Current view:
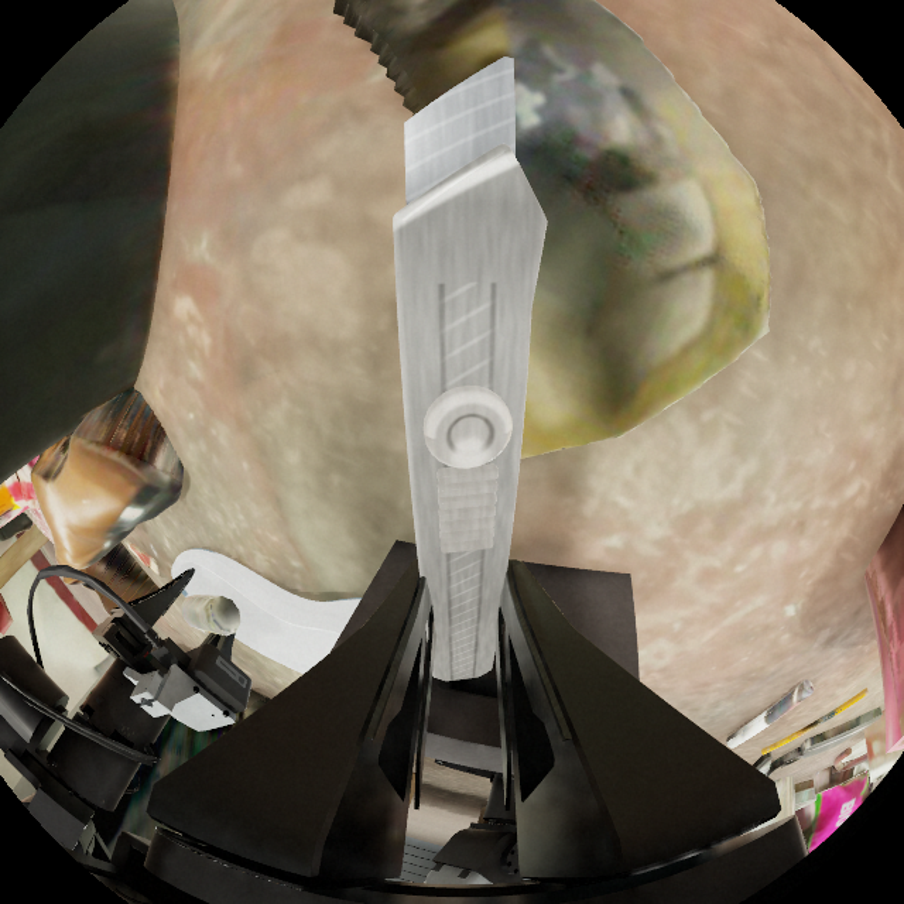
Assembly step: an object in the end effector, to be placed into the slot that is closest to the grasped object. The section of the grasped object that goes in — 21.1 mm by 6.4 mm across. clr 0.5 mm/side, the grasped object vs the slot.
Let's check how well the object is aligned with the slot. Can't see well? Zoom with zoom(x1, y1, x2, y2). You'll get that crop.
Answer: zoom(330, 470, 590, 730)
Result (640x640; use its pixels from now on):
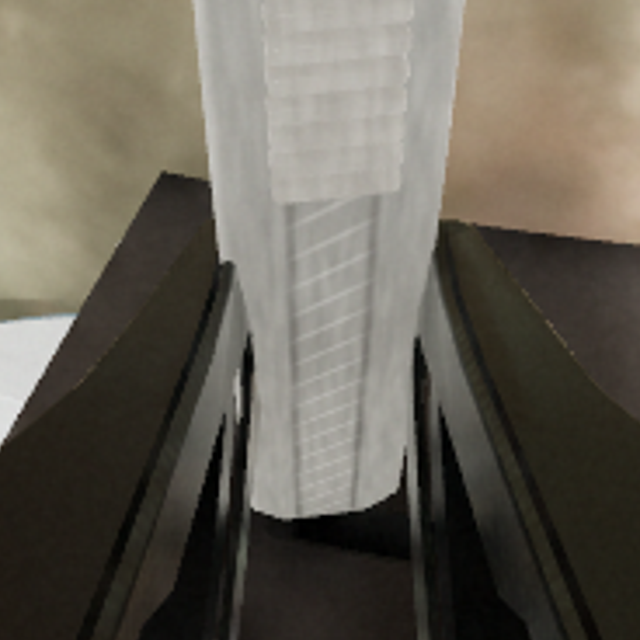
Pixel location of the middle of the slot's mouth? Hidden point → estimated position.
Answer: [361, 529]
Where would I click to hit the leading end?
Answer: [322, 498]
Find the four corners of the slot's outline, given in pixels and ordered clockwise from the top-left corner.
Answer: [294, 494], [440, 522], [431, 564], [280, 534]
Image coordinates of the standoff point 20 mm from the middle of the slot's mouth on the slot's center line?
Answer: [366, 462]
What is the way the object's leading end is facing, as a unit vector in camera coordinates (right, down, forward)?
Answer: [0.01, 0.85, 0.53]
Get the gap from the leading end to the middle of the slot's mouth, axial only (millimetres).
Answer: 3
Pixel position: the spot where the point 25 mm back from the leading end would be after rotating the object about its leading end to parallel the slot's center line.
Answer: [322, 406]
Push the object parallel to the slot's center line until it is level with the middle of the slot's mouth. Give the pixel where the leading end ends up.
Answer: [322, 506]
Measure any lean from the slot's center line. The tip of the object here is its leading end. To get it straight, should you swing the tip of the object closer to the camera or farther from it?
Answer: closer
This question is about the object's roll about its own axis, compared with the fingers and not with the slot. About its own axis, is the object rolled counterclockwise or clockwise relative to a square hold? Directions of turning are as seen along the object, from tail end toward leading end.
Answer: counterclockwise
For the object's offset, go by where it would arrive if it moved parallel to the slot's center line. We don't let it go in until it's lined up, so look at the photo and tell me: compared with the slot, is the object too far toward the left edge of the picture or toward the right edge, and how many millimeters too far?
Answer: Toward the left edge, 6 mm
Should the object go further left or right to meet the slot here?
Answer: right
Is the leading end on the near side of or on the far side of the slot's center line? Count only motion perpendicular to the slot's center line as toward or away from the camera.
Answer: far side
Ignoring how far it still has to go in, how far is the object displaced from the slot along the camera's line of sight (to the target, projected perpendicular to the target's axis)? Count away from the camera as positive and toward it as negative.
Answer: +4 mm
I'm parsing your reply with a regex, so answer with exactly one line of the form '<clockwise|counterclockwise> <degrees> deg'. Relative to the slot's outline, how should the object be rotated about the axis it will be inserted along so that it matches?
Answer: clockwise 22.8 deg
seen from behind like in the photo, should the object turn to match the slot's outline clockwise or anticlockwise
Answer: clockwise
